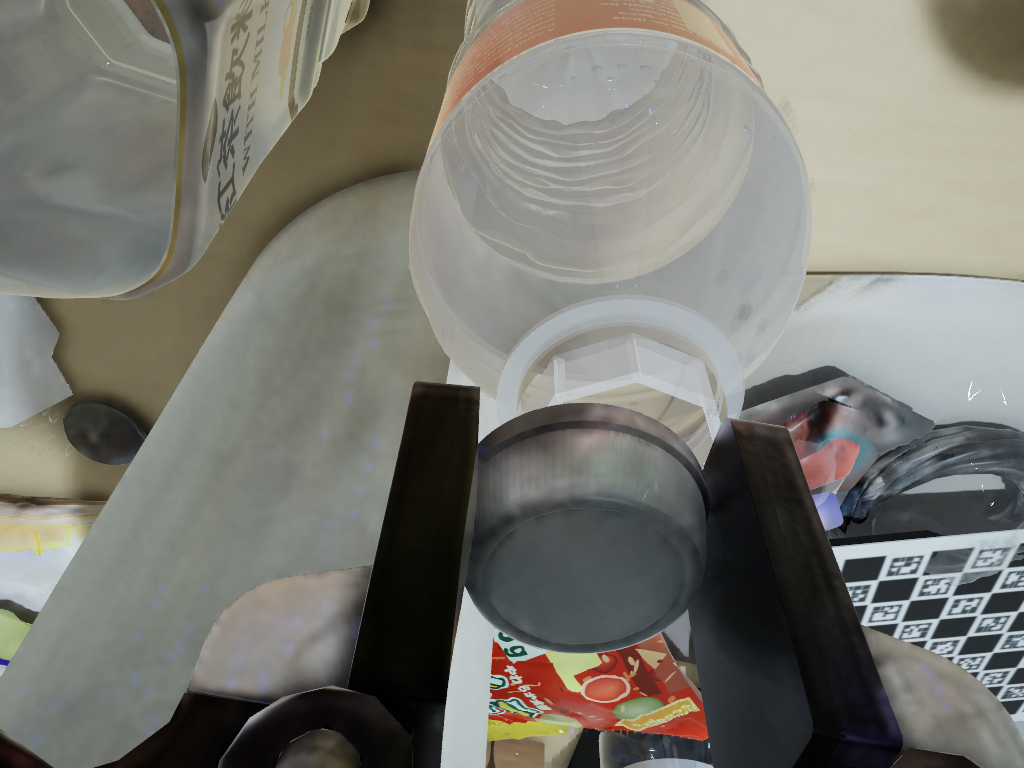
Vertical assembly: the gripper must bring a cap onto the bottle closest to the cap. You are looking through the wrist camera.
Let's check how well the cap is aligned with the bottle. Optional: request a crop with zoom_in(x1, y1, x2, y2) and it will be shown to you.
zoom_in(340, 210, 790, 660)
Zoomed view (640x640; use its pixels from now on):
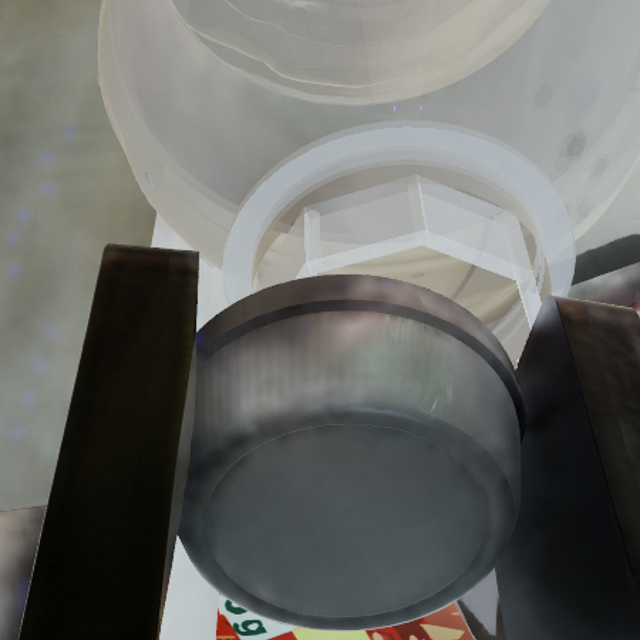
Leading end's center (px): [340, 419]
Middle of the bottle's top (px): [404, 348]
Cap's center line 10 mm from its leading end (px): [345, 513]
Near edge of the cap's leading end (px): [324, 274]
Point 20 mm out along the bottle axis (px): [428, 555]
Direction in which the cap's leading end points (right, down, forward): [0.03, -0.58, 0.82]
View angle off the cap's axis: 44 deg
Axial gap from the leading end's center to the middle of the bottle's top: 3.7 mm
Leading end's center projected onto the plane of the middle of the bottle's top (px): [338, 386]
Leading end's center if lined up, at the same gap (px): [408, 381]
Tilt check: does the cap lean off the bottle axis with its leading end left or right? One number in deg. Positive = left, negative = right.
1
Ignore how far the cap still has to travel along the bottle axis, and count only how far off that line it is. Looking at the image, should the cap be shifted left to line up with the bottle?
No
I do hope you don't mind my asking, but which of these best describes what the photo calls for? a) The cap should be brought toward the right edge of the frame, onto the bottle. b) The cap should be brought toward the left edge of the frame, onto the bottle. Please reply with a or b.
a
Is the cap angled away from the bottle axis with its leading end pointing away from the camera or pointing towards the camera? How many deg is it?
4 deg away
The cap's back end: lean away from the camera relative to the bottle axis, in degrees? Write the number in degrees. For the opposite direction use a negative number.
-4
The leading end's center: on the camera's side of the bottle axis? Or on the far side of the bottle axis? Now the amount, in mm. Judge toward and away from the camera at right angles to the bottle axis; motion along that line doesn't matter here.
4.0 mm to the far side
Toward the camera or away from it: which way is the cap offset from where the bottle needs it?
Away
